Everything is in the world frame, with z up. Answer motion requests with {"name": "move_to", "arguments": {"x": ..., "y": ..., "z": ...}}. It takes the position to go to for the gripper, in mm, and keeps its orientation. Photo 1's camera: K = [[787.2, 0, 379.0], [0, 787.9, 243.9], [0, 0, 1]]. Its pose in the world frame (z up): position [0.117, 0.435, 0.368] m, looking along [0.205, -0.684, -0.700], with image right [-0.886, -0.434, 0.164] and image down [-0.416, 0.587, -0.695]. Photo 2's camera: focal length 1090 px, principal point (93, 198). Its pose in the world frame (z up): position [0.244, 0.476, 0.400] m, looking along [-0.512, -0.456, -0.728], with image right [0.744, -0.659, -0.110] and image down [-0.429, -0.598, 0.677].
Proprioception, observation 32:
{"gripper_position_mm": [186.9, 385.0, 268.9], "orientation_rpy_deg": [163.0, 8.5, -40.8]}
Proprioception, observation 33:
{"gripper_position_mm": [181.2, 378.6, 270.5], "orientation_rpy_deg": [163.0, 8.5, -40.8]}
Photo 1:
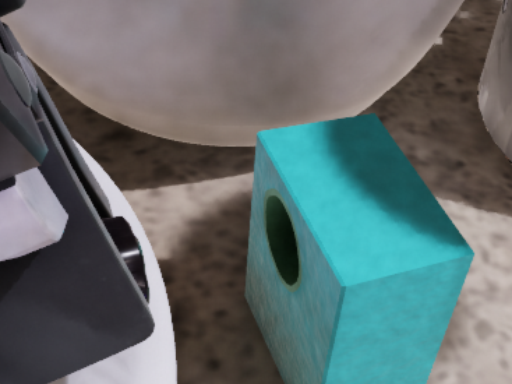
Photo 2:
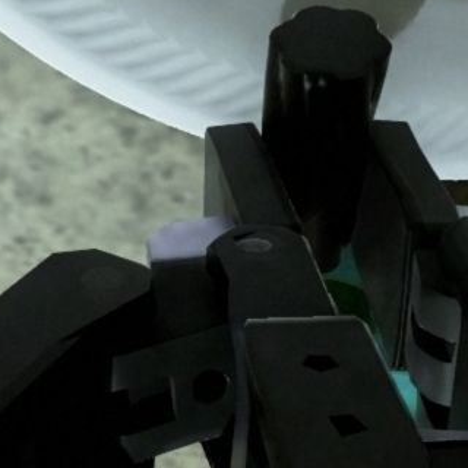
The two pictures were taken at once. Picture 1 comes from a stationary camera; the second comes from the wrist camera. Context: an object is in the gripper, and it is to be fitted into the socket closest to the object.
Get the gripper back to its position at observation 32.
{"name": "move_to", "arguments": {"x": 186.9, "y": 385.0, "z": 268.9}}
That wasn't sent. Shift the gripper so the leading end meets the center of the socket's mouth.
{"name": "move_to", "arguments": {"x": 170.8, "y": 351.3, "z": 259.9}}
